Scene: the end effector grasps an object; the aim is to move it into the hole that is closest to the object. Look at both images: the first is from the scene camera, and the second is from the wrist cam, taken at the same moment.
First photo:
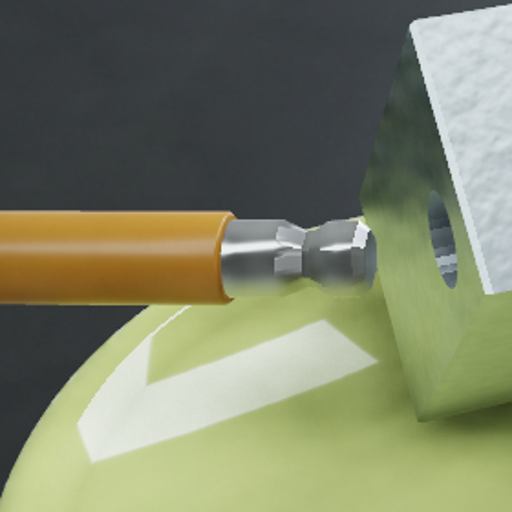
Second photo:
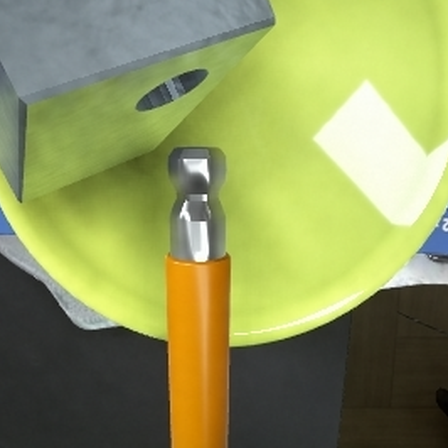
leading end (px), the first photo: (372,259)
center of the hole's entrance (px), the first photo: (442,239)
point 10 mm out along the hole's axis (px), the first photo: (322,264)
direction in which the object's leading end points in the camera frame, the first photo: [1.00, 0.00, -0.09]
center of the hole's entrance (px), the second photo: (171,91)
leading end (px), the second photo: (197,146)
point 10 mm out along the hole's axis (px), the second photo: (212,182)
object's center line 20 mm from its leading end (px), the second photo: (198,321)
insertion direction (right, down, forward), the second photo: [-0.42, -0.89, -0.18]
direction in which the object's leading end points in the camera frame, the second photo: [0.00, -0.94, -0.33]
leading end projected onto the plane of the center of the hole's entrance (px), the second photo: (172,92)
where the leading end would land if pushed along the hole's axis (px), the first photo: (442,244)
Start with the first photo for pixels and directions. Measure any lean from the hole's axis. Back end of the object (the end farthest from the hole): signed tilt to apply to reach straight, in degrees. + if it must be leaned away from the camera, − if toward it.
-23°
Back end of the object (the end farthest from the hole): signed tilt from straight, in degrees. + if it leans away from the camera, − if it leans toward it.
23°
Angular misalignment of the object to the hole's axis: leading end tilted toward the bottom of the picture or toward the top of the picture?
down
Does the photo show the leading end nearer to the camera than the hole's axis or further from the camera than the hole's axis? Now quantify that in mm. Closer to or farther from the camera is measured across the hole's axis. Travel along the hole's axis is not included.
0.3 mm further
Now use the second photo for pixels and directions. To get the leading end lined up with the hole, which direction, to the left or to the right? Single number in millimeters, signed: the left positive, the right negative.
0.0
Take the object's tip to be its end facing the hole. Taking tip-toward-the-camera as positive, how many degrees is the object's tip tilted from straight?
7 degrees
